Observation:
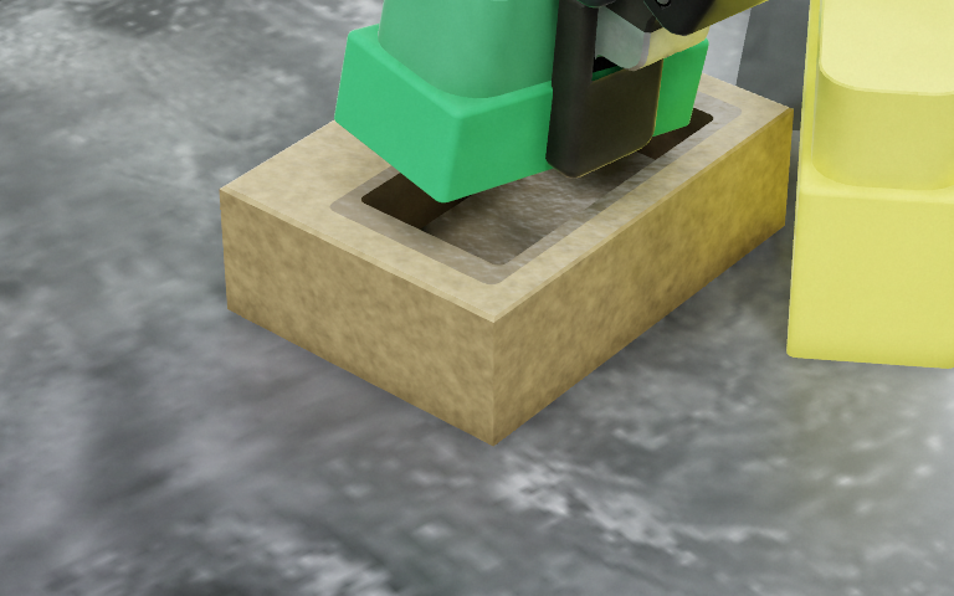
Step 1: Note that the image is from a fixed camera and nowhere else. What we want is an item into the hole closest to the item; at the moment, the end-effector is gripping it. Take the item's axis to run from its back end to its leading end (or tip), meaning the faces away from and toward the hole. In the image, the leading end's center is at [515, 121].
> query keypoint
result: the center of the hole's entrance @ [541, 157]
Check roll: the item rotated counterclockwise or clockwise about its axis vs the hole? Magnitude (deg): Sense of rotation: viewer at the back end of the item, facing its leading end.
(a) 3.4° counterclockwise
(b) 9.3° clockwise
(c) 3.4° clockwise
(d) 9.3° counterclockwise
b
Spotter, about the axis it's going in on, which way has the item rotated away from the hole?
Clockwise
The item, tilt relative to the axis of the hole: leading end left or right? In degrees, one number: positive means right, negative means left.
-10.1
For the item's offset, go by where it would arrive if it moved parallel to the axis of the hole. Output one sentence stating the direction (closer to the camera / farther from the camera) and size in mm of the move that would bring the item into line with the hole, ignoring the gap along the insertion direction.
Move it 4.2 mm farther from the camera.
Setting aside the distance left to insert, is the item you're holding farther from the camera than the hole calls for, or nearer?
Nearer
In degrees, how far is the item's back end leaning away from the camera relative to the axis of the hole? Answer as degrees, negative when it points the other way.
+1.3
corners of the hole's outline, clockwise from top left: [356, 200], [577, 59], [717, 117], [500, 267]
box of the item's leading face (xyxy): [329, 46, 692, 205]
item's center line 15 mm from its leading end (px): [530, 51]
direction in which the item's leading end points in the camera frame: [-0.17, 0.81, 0.56]
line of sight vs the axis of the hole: 57.5°
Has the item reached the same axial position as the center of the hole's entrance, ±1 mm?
no
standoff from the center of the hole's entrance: 10.6 mm
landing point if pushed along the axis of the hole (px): [514, 169]
